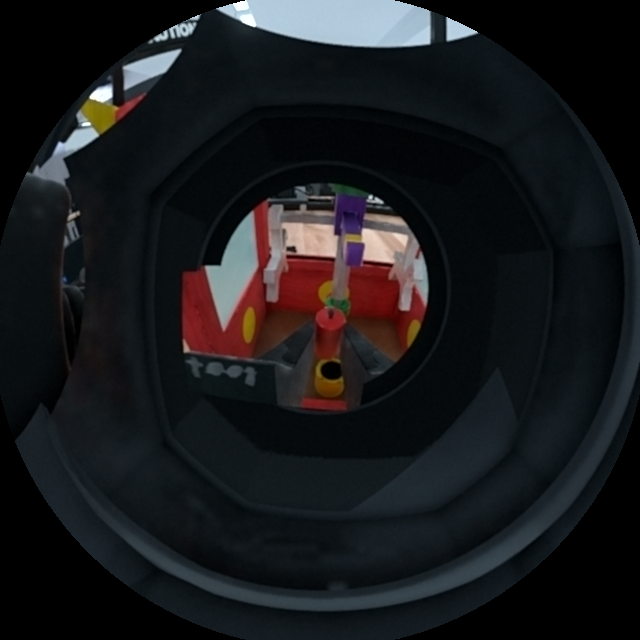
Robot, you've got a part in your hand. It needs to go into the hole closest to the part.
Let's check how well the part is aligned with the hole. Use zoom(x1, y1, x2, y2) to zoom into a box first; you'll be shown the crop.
zoom(260, 230, 410, 380)
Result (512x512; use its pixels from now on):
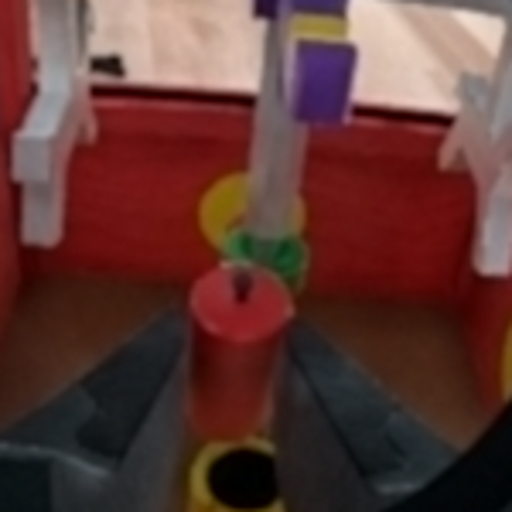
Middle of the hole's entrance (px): (245, 478)
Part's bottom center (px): (225, 411)
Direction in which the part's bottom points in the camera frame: [-0.04, 0.61, 0.79]
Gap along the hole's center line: 14 mm
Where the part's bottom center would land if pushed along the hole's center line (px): (220, 457)

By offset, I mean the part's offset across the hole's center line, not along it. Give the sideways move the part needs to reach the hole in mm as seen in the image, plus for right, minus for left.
+5 mm

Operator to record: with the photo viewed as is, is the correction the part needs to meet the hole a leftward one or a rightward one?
Rightward

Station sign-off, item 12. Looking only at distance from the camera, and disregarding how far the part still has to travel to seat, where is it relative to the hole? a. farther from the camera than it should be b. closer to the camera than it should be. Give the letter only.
a

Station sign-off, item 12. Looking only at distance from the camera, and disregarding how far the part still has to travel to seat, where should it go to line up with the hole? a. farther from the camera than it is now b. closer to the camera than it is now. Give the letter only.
b

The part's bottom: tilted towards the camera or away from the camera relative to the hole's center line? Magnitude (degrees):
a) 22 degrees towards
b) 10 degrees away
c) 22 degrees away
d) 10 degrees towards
b

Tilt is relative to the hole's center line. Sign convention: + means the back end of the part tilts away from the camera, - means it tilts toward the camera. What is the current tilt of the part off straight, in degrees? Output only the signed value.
-10
